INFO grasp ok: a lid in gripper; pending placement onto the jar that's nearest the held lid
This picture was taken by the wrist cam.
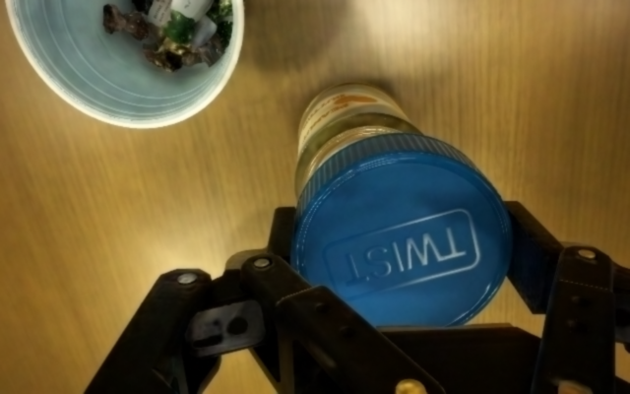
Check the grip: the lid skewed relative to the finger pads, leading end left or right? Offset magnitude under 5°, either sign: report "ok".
ok
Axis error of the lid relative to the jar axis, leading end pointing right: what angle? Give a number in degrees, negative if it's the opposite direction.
1
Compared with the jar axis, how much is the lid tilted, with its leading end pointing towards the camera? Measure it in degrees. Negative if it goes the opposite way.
0
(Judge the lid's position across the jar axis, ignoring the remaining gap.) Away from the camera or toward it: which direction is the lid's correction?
Away from the camera.
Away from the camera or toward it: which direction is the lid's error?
Toward the camera.
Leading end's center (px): (393, 230)
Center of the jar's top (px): (373, 203)
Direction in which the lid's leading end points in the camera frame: [0.01, -0.38, 0.92]
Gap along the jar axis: 49 mm
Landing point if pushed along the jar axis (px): (375, 181)
